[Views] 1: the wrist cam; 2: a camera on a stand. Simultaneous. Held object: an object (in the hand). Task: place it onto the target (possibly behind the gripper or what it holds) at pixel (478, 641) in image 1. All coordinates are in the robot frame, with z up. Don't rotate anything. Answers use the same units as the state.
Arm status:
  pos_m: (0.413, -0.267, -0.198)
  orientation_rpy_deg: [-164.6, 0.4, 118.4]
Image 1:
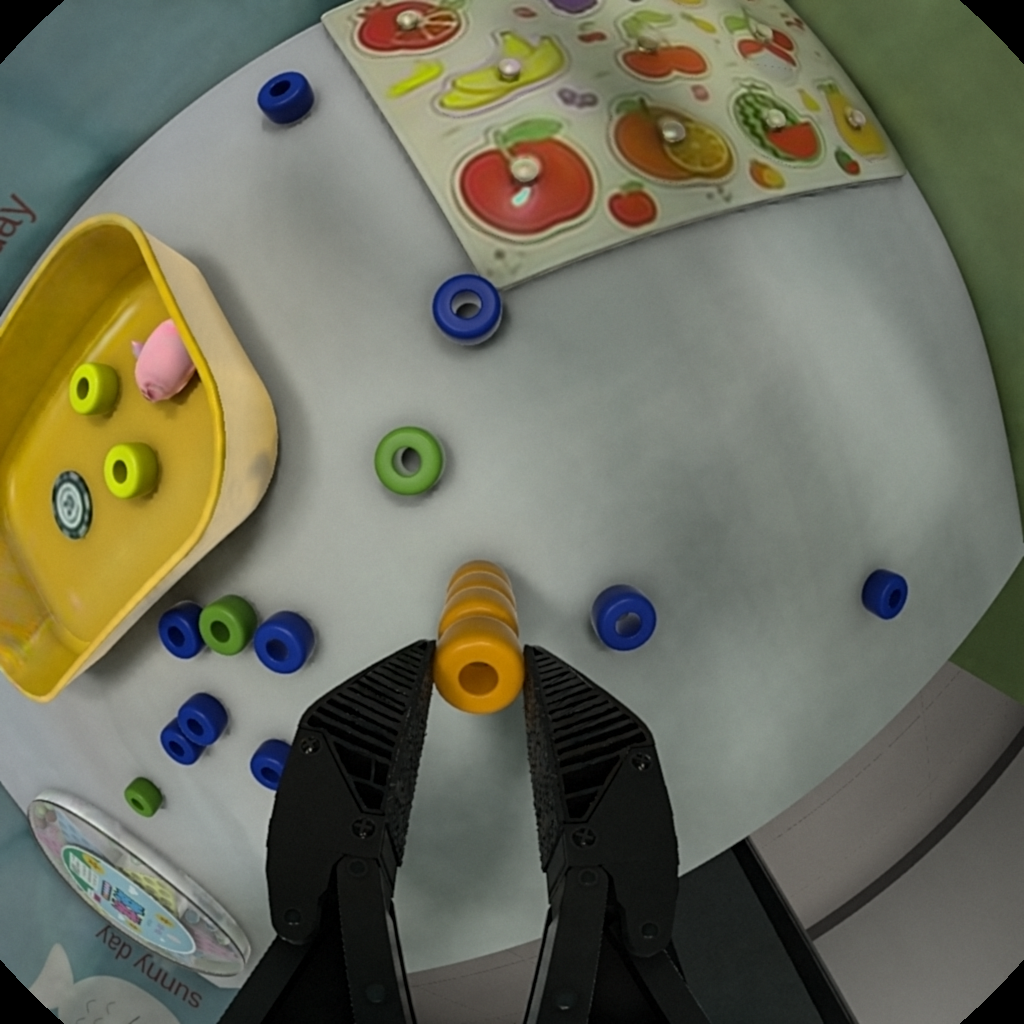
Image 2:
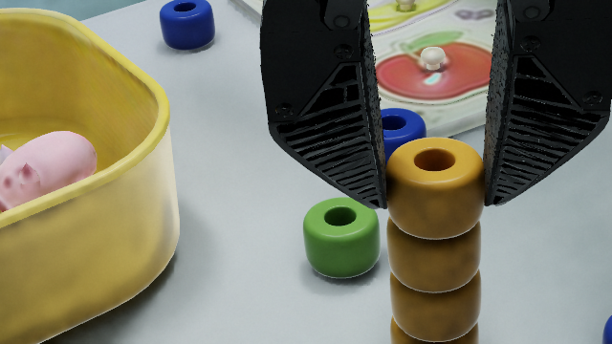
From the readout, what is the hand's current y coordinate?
-0.267 m
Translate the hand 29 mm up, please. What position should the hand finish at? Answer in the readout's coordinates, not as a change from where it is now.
(0.413, -0.267, -0.169)
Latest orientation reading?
[-164.6, 0.4, 118.4]
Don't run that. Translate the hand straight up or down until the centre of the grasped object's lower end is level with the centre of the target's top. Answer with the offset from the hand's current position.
(0.000, 0.000, -0.002)
